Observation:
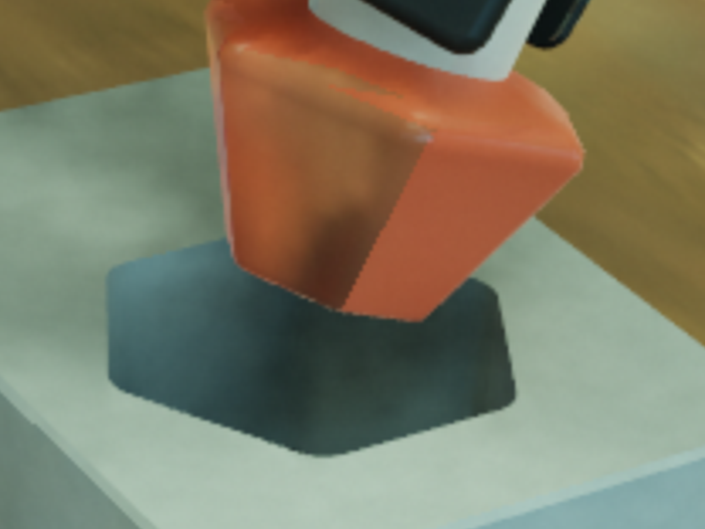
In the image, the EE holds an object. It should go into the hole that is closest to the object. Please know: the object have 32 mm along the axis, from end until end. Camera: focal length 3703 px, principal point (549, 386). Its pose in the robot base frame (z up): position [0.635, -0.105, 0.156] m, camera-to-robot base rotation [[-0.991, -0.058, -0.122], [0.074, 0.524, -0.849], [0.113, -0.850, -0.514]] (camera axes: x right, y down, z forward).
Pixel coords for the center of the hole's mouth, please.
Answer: (308, 334)
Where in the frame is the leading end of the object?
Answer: (323, 280)
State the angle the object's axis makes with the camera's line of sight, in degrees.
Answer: 76 degrees
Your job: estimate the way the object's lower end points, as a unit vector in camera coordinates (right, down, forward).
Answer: [-0.34, 0.91, 0.24]
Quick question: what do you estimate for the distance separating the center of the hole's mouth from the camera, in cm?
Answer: 25.9 cm
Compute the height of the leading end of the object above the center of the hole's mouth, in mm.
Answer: 5 mm
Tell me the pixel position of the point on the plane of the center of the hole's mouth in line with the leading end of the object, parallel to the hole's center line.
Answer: (317, 337)
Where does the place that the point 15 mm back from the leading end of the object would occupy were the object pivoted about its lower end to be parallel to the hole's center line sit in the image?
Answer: (341, 86)
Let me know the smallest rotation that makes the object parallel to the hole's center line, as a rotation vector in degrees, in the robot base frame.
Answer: [-14, 15, 0]
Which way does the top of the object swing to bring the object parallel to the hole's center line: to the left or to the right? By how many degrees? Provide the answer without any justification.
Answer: left, 14 degrees
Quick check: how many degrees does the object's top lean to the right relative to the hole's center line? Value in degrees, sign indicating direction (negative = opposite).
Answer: 14
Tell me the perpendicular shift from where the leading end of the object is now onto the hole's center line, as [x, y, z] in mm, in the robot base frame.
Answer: [0.6, -0.3, 0.0]
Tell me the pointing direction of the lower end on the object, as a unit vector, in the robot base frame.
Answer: [0.25, 0.24, -0.94]
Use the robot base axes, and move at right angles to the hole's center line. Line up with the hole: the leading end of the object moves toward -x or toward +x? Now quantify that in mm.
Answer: +x, 1 mm
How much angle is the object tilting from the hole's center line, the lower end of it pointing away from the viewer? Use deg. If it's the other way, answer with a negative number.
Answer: -16
